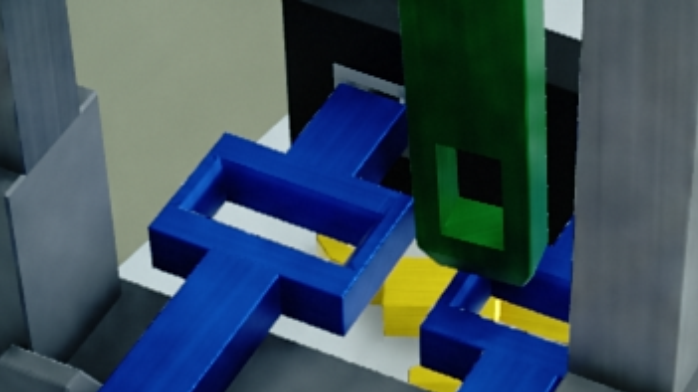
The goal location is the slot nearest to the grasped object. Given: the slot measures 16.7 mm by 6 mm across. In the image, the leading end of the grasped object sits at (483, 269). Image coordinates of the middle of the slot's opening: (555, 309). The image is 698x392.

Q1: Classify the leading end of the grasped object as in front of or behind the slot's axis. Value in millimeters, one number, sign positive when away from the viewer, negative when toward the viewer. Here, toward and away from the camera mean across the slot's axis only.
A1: 3
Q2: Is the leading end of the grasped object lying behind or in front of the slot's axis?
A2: Behind
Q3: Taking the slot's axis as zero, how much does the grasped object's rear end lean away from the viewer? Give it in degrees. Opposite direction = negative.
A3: -5
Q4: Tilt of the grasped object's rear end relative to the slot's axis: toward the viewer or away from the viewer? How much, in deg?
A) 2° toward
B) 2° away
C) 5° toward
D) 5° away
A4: C
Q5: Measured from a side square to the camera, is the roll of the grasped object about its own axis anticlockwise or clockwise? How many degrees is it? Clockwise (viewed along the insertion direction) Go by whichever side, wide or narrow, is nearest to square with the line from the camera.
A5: 22° clockwise
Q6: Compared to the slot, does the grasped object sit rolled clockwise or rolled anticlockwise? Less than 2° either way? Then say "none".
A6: Anticlockwise
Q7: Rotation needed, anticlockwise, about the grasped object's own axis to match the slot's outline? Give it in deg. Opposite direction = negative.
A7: -6
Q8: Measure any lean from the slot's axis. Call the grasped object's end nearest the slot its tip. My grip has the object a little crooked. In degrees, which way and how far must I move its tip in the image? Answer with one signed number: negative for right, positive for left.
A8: 2°
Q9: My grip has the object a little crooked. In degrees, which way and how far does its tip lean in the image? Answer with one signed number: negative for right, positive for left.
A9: -2°
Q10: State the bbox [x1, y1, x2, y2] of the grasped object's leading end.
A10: [429, 245, 537, 294]
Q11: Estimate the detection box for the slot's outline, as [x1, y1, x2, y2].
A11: [457, 257, 652, 362]
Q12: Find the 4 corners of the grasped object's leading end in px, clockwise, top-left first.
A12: (440, 245), (537, 270), (526, 294), (429, 268)
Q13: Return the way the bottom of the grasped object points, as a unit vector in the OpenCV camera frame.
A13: [-0.02, 0.59, 0.81]
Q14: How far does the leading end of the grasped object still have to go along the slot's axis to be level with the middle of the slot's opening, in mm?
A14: 2 mm
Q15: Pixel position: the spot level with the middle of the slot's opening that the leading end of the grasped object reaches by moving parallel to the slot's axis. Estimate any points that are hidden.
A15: (483, 282)
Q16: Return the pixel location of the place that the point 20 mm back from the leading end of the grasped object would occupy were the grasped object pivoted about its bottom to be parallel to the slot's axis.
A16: (484, 118)
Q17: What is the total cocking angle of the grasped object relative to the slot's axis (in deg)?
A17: 6
